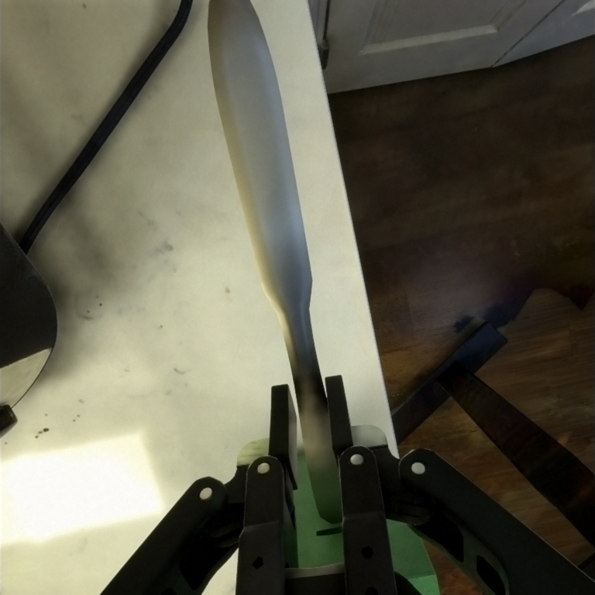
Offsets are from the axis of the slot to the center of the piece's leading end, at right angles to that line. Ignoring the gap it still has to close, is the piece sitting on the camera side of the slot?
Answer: No
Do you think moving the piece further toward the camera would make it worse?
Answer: No
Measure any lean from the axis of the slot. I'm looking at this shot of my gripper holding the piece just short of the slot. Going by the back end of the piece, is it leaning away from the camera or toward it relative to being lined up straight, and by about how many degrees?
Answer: Toward the camera, 15°
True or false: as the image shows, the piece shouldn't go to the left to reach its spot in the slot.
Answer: False
